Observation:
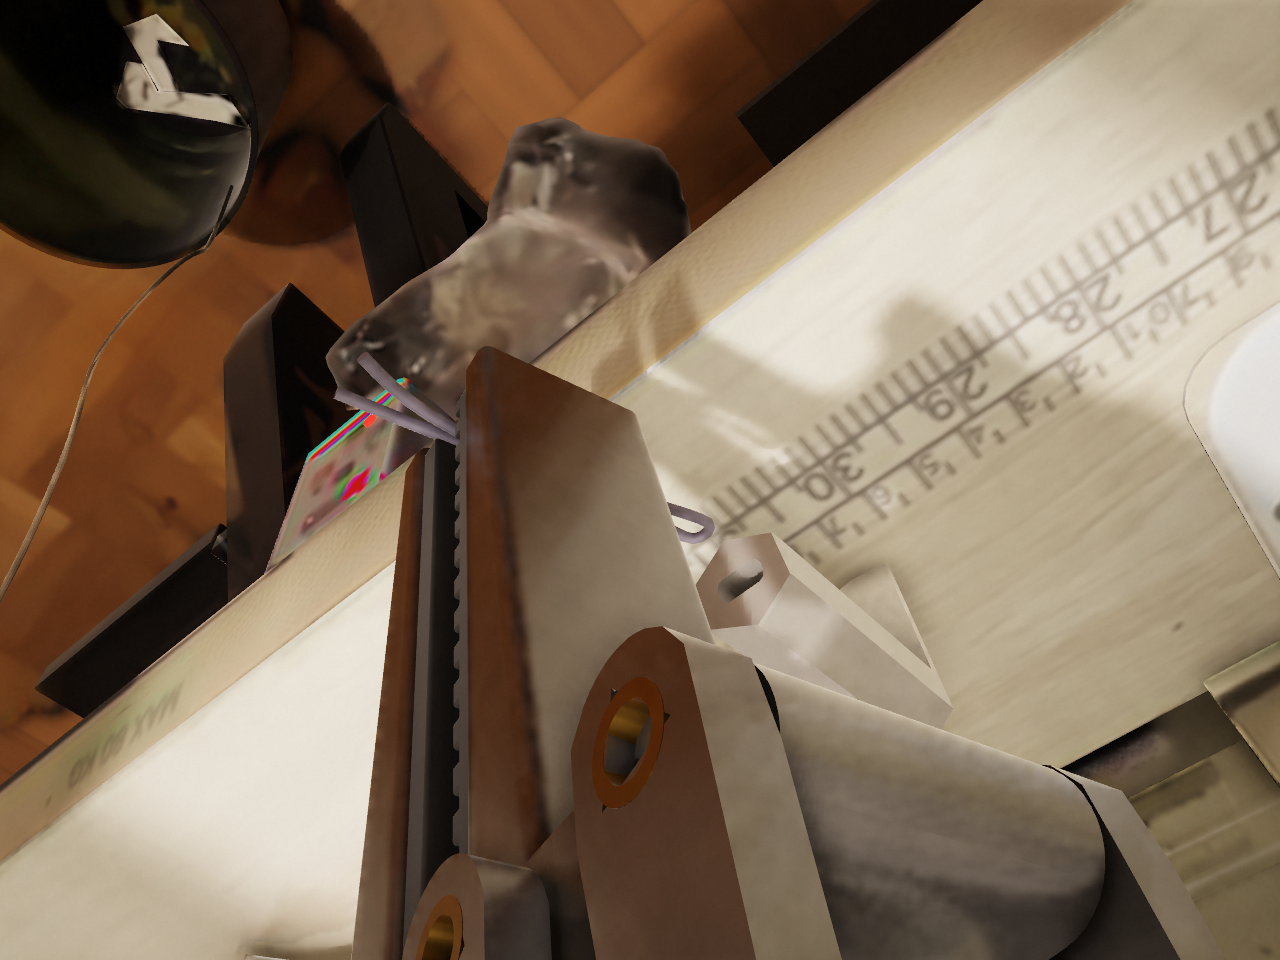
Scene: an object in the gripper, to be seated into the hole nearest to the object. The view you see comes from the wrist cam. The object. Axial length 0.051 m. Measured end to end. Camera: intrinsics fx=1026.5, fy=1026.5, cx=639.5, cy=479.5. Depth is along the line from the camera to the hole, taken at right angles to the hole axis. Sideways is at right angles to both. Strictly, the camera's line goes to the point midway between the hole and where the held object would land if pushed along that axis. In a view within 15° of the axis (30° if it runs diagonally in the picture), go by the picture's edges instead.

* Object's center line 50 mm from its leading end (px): x=345, y=387
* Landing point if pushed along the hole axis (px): x=746, y=562
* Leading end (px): x=711, y=534
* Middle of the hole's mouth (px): x=740, y=580
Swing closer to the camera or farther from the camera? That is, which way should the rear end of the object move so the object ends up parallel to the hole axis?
Closer
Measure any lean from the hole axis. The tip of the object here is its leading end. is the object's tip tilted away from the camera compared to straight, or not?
no
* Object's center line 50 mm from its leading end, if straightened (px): x=432, y=310
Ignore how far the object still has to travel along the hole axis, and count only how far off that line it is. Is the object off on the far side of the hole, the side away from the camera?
Yes
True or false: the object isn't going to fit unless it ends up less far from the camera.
True
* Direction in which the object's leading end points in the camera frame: [0.85, 0.35, 0.40]
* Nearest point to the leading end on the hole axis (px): x=704, y=553
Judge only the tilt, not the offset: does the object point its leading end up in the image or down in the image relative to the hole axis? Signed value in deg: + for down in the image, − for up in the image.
-15
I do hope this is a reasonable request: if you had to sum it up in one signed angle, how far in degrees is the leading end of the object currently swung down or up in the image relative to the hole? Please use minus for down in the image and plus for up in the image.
+15°
